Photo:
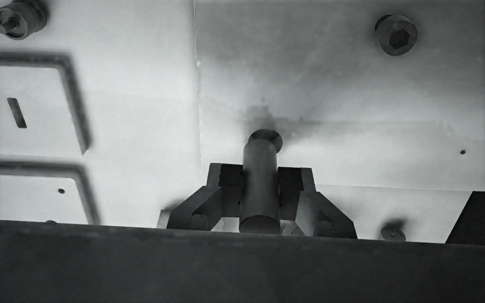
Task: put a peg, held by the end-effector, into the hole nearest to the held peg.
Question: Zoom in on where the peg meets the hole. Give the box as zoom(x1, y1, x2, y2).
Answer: zoom(180, 110, 320, 250)
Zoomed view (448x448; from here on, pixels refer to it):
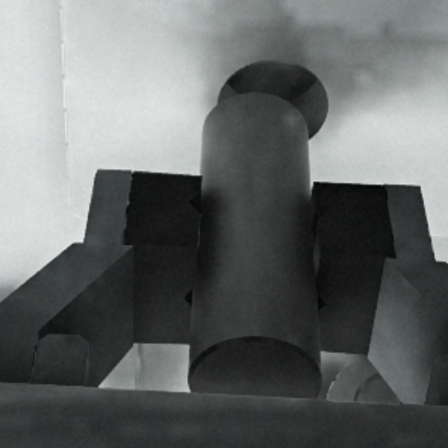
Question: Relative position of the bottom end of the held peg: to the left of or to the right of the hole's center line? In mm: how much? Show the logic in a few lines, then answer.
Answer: Leading end at (254,133), hole at (272,107)
Gap along the axis ≈ 2.3 mm
Pushed straight in, it lands at (254,124)
Its miss has a component of 18.4 px to the left
Scale that way ≈ 6.51 px/mm
Offset = 18.4 / 6.51 = 2.8 mm
Answer: Left, 2.8 mm
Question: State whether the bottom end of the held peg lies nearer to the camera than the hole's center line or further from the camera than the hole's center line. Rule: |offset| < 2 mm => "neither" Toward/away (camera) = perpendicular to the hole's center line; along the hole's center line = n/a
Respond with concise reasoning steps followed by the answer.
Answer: Leading end at (254,133), hole at (272,107)
Gap along the axis ≈ 2.3 mm
Pushed straight in, it lands at (254,124)
Its miss has a component of 17.1 px further from the camera
Scale that way ≈ 5.32 px/mm
Offset = 17.1 / 5.32 = 3.2 mm
Answer: Further
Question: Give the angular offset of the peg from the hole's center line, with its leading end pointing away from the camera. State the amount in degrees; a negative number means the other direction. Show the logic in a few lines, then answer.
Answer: If it were straight, the peg would be seen about 36° from end-on
It's seen about 38° from end-on
Its rear end leans 38 - 36 = 2° further from the camera, so its leading end points nearer to the camera
Answer: -2
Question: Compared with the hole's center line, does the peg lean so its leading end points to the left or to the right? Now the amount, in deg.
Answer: 0 degrees
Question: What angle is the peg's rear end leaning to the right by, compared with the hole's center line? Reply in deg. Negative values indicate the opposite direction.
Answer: 0
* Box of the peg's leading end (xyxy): [202, 90, 307, 173]
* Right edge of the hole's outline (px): (328,106)
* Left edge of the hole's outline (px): (217,108)
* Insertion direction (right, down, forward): [0.03, -0.59, 0.81]
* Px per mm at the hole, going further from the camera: 5.4
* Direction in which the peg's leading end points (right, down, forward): [0.04, -0.62, 0.78]
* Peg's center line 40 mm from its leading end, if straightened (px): (256,319)
